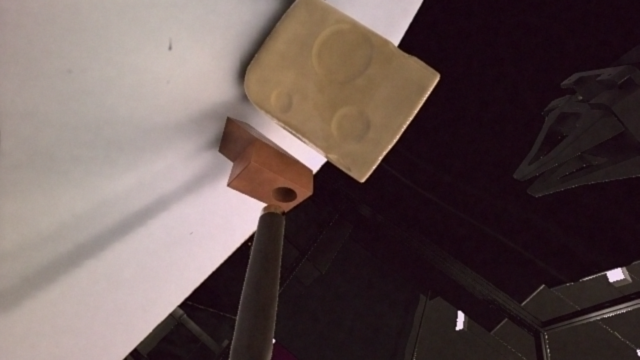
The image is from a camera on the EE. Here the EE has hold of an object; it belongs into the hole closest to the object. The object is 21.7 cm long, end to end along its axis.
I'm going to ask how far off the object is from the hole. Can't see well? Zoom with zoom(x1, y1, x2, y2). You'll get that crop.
zoom(200, 130, 380, 310)
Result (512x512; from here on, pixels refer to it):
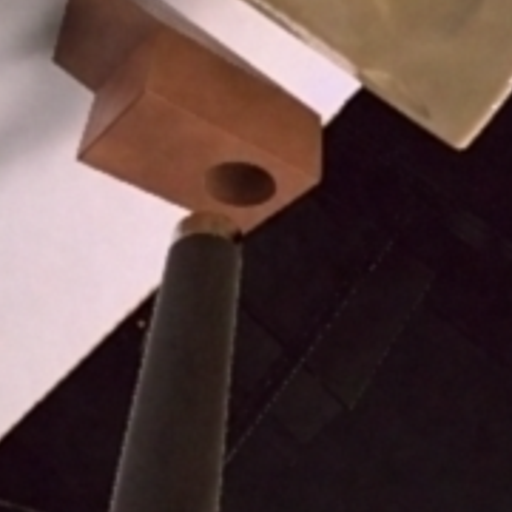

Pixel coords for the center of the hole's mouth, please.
[239, 185]

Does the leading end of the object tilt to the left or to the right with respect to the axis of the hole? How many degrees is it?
left, 1°

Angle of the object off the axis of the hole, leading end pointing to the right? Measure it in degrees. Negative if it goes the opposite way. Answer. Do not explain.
-1

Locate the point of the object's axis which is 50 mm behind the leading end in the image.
[187, 399]

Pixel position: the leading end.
[208, 234]

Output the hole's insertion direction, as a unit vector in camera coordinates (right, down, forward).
[0.01, -0.77, 0.64]

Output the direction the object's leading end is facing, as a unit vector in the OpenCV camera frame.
[-0.06, -0.59, 0.81]

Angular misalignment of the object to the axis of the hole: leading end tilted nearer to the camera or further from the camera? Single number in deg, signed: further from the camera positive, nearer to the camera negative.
15

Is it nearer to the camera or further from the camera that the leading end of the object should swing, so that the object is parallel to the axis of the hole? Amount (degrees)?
nearer, 15°

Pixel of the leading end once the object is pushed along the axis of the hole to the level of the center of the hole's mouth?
[215, 183]

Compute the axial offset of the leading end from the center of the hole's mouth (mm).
16.8 mm

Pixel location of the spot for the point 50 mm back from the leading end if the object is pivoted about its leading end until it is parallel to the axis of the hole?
[180, 427]
